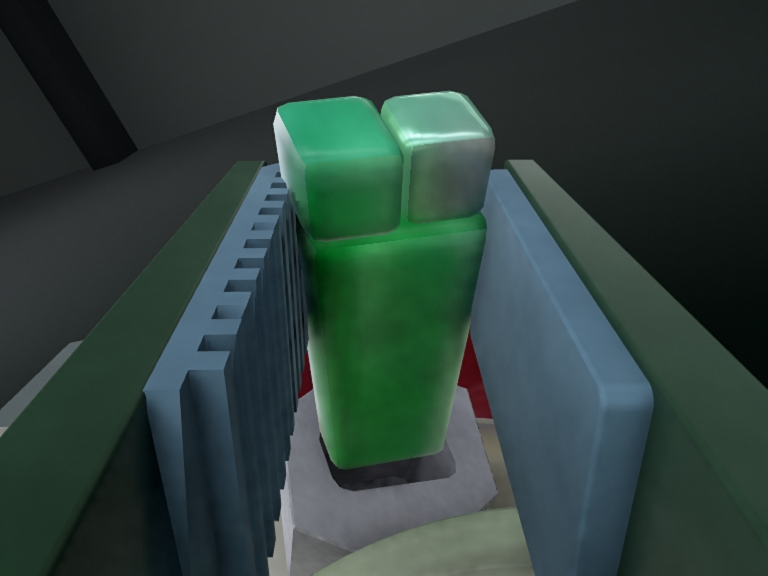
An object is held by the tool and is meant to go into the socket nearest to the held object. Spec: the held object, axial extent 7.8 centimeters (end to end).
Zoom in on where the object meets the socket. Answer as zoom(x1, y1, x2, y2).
zoom(220, 70, 630, 480)
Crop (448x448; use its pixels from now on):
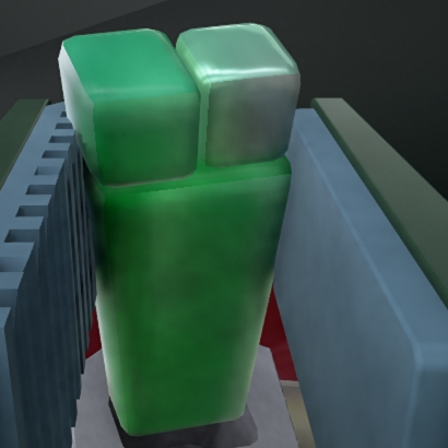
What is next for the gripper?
Tilt the object's tail end 6° right, pivoting on its leading end. Shift the object 0.002 m right. Then slide it straight in.
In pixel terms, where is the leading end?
[175, 405]
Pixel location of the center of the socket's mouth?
[183, 417]
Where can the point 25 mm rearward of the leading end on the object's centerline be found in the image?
[180, 338]
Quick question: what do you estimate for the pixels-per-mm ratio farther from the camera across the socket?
5.3
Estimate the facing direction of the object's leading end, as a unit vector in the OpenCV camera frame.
[-0.03, 0.59, 0.81]
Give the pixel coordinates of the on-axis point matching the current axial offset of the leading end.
[185, 410]
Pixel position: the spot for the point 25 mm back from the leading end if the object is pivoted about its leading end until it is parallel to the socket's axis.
[197, 339]
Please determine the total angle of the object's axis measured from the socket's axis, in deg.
6
